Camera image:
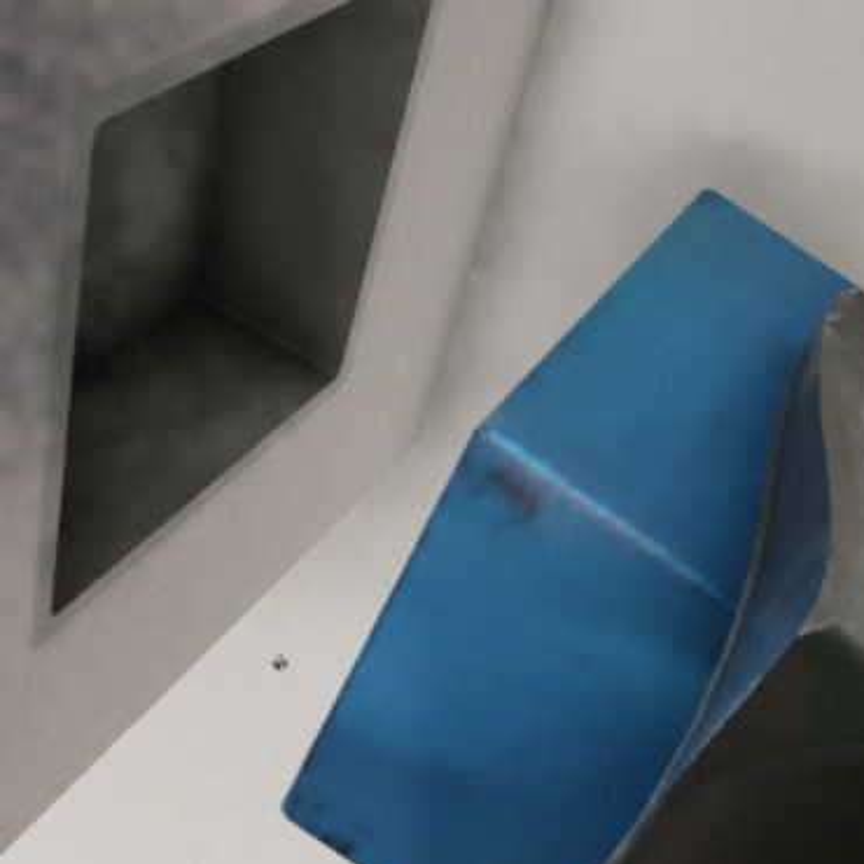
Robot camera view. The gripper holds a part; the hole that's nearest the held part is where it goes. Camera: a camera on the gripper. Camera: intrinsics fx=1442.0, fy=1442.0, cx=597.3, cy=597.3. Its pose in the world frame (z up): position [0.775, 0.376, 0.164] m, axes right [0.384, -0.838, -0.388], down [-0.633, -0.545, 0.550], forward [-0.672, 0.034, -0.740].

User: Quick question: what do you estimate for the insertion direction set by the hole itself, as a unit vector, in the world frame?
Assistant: [-0.08, 1.00, 0.00]
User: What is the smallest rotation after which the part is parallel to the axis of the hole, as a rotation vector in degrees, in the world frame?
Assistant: [-1, 0, 7]
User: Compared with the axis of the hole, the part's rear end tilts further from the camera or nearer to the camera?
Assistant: Further
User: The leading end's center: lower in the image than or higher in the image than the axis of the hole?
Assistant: Lower
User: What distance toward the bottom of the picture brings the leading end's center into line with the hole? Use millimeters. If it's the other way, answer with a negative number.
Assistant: -5.8
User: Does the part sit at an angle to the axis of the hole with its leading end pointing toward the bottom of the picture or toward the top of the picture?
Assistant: Up
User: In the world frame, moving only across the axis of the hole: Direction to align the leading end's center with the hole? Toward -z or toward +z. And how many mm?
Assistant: -z, 3.6 mm
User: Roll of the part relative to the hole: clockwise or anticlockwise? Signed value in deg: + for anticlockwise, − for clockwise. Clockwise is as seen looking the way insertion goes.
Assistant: -1
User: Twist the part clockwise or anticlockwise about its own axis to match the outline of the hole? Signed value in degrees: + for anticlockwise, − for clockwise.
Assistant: 1
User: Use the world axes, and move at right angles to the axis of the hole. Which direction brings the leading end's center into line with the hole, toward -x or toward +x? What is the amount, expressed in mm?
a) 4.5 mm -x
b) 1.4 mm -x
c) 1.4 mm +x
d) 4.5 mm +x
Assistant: d
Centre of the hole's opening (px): (249, 283)
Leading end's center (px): (494, 492)
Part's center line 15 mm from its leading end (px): (630, 584)
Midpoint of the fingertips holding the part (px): (745, 578)
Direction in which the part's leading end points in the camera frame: [-0.83, -0.56, 0.00]
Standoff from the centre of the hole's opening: 29.7 mm
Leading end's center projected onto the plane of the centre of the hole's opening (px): (220, 338)
